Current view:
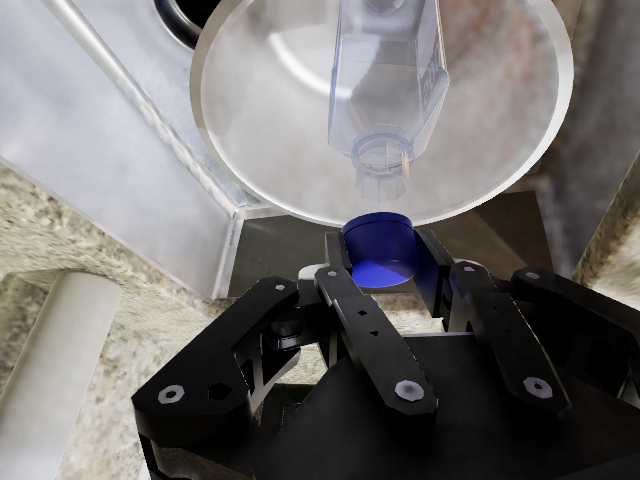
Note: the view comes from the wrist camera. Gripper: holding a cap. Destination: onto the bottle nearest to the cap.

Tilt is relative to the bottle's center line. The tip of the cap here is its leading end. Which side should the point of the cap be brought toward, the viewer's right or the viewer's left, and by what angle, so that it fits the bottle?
The viewer's right, 7°
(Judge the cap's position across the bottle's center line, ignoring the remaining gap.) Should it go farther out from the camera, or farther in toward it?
Farther out from the camera, 3.7 mm.
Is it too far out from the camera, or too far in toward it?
Too far in toward the camera, 3.7 mm.
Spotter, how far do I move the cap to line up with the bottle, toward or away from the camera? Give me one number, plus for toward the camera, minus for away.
-3.7 mm
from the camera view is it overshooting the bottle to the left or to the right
to the left
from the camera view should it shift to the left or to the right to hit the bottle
to the right
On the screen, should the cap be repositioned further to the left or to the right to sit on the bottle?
It should be repositioned further to the right.
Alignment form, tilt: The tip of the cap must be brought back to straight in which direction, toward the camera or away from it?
The tip must be brought back 4° away from the camera.
